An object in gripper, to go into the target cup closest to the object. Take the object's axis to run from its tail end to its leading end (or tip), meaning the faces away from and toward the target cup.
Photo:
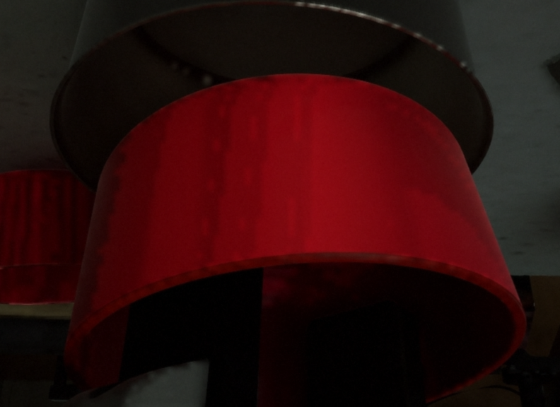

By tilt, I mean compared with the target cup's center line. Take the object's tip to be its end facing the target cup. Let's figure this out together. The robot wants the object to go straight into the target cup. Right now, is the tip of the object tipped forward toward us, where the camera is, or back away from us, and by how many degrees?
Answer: Back away from us, 8 degrees.
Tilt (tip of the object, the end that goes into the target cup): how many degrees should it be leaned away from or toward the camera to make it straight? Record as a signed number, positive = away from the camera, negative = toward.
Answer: -8°
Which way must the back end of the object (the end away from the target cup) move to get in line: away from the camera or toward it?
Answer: Away from the camera
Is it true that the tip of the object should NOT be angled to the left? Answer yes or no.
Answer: yes
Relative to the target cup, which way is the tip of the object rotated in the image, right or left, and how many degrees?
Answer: Left, 4 degrees
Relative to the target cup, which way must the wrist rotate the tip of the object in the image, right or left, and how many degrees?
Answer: Right, 4 degrees
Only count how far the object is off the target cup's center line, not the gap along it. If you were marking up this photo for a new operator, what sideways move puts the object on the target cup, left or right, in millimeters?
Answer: Left, 1.0 mm
